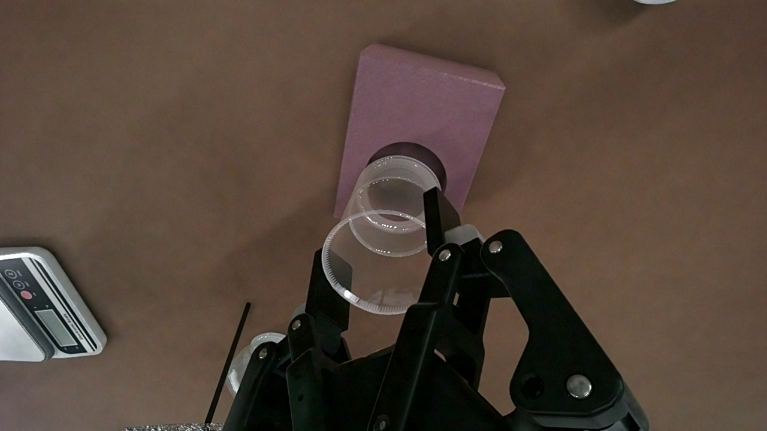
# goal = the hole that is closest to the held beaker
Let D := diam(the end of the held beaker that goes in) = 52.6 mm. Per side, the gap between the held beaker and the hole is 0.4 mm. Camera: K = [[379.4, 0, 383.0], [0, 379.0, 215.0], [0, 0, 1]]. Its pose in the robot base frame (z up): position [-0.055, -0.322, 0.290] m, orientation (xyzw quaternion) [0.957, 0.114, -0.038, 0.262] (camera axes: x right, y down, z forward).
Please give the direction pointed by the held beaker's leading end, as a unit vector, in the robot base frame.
[-0.02, 0.01, -1.00]

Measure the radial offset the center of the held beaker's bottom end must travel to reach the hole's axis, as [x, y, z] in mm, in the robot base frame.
[2.2, 2.2, 0.0]

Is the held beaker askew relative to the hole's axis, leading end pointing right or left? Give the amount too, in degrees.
0.9° left

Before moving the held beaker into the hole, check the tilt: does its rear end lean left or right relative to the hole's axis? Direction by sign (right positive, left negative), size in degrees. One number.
0.9

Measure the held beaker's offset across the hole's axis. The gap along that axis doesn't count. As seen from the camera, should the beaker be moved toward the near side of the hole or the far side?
near

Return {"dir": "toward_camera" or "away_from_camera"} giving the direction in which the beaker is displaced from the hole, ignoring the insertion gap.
{"dir": "away_from_camera"}

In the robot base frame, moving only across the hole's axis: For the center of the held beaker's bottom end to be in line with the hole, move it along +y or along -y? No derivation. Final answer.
+y
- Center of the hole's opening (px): (404, 181)
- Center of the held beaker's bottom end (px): (398, 194)
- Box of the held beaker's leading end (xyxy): [356, 154, 440, 229]
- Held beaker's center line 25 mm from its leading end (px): (394, 214)
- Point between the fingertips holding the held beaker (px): (384, 228)
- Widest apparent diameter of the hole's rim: 83 px
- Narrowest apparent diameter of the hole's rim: 75 px
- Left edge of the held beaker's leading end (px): (356, 185)
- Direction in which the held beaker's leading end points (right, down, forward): [0.12, -0.51, 0.85]
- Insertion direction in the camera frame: [0.13, -0.49, 0.86]
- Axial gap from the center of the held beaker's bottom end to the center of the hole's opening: 15.1 mm
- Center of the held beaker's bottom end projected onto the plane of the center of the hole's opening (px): (400, 183)
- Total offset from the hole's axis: 3.1 mm
